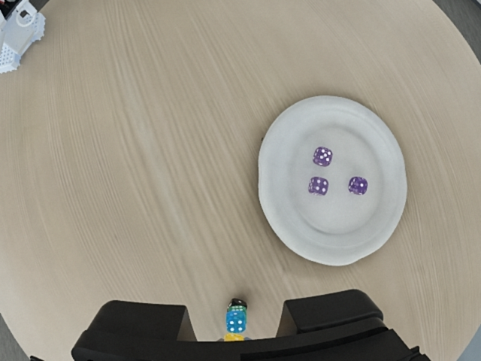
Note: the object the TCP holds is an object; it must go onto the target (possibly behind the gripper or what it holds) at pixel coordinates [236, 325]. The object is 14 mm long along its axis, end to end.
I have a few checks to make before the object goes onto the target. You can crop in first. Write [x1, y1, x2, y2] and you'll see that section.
[180, 261, 280, 361]
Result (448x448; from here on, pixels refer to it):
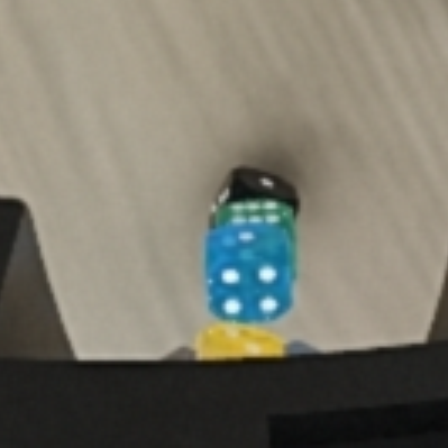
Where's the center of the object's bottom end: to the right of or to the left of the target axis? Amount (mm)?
left, 3 mm
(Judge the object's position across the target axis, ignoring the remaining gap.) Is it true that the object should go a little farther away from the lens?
No
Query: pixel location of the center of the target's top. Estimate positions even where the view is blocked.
(249, 291)
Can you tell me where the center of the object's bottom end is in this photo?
(235, 359)
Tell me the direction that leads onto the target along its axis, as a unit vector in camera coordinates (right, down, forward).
[-0.06, 0.12, 0.99]
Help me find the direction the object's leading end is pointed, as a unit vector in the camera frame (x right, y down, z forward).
[-0.06, 0.11, 0.99]
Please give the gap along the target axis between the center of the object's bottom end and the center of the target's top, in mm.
16 mm
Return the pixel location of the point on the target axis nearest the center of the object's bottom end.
(254, 337)
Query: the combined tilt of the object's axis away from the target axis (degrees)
1°
